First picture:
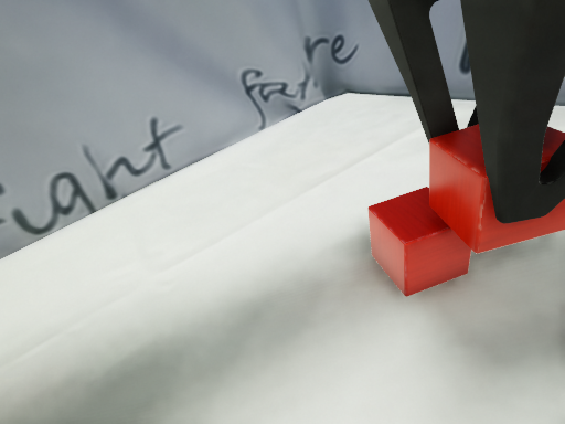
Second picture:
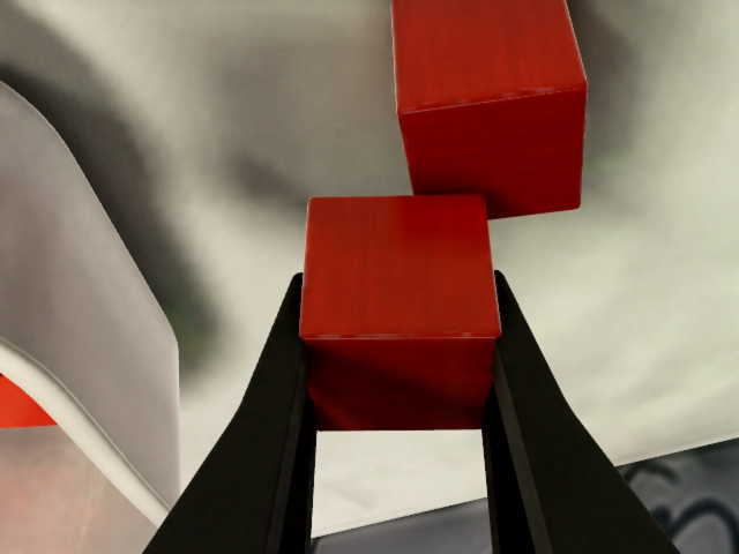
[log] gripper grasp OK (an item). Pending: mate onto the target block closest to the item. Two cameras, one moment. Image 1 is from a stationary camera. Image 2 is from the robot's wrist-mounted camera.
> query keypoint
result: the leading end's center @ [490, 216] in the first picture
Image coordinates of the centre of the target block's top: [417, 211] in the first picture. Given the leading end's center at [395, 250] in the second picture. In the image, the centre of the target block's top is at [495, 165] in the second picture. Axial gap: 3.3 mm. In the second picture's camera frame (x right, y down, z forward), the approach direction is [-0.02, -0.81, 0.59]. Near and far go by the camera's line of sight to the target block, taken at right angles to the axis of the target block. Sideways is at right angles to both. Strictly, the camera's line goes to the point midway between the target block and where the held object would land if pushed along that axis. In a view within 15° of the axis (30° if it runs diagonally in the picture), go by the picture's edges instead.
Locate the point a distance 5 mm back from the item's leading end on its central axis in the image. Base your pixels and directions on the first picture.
[492, 205]
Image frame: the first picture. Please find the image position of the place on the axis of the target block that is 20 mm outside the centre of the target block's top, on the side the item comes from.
[418, 170]
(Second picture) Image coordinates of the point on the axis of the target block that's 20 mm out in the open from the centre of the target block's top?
[509, 254]
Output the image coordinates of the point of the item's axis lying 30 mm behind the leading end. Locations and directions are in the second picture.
[399, 384]
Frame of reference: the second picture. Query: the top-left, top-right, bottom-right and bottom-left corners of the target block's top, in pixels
[395, 110], [590, 82], [582, 211], [419, 232]
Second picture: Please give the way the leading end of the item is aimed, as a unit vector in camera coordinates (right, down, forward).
[0.00, -0.78, 0.63]
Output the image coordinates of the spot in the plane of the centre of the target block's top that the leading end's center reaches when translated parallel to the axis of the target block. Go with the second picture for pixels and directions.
[395, 236]
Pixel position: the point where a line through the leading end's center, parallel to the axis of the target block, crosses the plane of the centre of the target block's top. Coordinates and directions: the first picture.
[489, 223]
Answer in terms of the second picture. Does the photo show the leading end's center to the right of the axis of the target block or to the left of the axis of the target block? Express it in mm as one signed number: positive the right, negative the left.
-20
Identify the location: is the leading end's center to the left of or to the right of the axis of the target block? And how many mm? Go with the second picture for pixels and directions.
Left, 20 mm
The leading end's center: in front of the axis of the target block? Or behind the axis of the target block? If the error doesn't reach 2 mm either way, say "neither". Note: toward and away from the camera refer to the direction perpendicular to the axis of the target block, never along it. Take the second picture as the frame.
Behind
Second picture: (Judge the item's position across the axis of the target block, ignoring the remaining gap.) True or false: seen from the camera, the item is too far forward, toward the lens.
False
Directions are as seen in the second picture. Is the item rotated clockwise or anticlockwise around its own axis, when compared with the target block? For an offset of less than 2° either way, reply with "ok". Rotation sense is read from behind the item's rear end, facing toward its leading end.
Clockwise
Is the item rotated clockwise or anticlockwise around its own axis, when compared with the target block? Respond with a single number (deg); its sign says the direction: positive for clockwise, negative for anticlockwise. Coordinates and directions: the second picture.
8.7
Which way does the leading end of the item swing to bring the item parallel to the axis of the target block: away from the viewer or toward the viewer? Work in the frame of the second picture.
Toward
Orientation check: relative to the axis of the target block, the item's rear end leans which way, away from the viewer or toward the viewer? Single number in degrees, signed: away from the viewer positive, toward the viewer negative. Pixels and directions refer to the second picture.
-2.8
